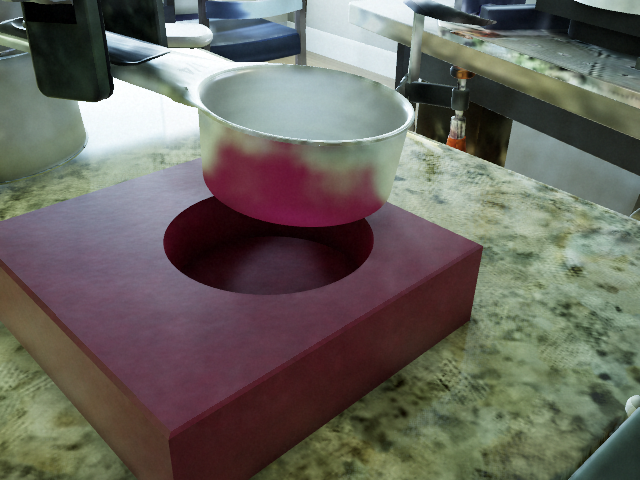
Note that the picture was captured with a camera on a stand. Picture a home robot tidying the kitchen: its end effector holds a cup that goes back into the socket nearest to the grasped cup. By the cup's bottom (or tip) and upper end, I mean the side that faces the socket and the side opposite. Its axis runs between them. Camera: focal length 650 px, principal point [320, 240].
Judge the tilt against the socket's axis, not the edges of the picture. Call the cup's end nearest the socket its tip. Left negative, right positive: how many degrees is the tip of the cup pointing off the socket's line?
-4°
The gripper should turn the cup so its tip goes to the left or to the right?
So the tip goes to the right.
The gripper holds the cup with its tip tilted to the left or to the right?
The tip is tilted to the left.
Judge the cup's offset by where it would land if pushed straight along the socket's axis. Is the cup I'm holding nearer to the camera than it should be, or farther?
It's farther than it should be.
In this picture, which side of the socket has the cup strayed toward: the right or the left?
It has strayed toward the right.
